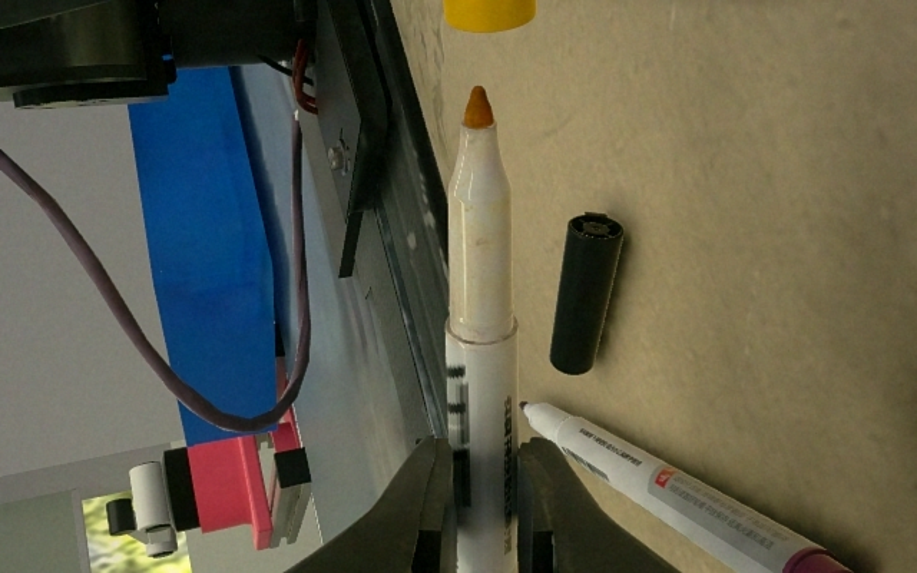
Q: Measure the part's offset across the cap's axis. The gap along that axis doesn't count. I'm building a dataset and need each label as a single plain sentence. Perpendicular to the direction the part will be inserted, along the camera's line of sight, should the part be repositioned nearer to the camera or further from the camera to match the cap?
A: It should be repositioned further from the camera.
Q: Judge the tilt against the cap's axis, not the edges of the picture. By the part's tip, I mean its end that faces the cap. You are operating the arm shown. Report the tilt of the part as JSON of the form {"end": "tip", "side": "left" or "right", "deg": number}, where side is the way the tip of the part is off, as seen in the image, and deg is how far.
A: {"end": "tip", "side": "right", "deg": 3.3}
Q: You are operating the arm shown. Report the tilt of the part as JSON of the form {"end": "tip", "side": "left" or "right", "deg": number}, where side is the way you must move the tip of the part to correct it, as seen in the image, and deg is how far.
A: {"end": "tip", "side": "left", "deg": 3.3}
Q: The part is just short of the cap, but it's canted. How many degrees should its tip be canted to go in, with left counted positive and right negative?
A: +3.3°
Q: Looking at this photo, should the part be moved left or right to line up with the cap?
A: It should be moved right.
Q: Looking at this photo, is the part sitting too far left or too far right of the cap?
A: It's sitting too far left.
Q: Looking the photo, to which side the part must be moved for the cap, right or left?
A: Right
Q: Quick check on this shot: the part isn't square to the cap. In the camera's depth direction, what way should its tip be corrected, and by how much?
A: Toward the camera, 3.2°
